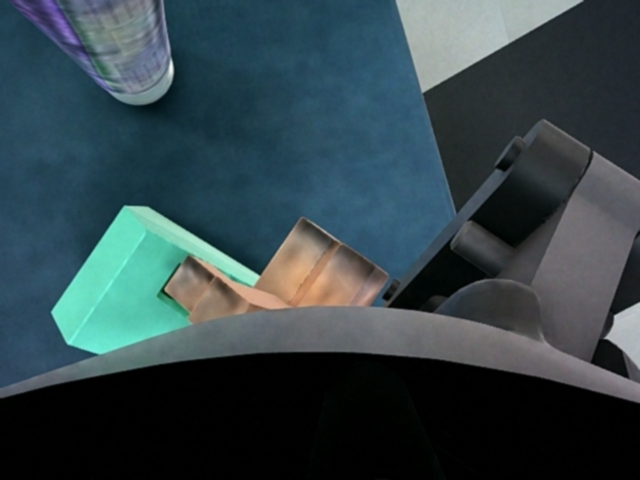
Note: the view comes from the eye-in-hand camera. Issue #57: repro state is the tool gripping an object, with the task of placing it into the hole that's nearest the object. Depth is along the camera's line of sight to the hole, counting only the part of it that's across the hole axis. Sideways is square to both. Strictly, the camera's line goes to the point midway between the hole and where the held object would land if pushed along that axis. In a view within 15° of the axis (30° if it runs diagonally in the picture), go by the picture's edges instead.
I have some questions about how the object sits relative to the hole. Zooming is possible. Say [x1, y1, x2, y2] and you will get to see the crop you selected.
[50, 120, 290, 360]
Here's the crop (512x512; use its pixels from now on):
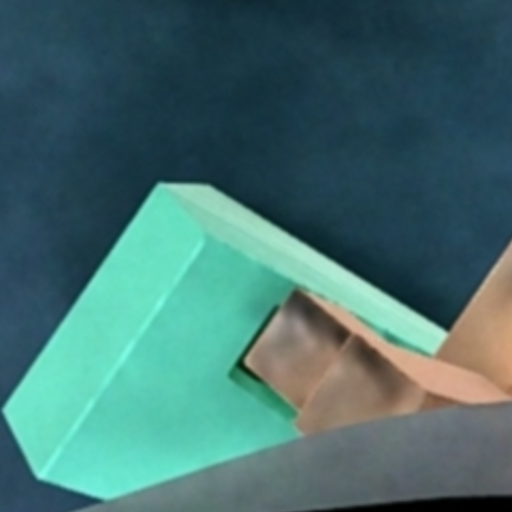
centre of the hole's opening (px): (313, 378)
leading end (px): (317, 351)
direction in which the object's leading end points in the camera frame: [-0.72, -0.49, 0.50]
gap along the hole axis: 9.1 mm
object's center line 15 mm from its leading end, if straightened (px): (360, 396)
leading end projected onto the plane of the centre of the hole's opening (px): (293, 326)
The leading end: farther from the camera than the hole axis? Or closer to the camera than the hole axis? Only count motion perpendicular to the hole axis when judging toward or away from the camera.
closer
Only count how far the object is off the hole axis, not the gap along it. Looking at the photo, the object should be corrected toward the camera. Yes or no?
No
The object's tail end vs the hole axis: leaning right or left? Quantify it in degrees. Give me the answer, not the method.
right, 5°
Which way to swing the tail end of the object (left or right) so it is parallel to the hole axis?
left
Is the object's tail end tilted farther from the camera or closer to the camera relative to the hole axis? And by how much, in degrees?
farther, 16°
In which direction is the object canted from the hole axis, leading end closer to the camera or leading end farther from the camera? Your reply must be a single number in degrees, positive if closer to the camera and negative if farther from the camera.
16
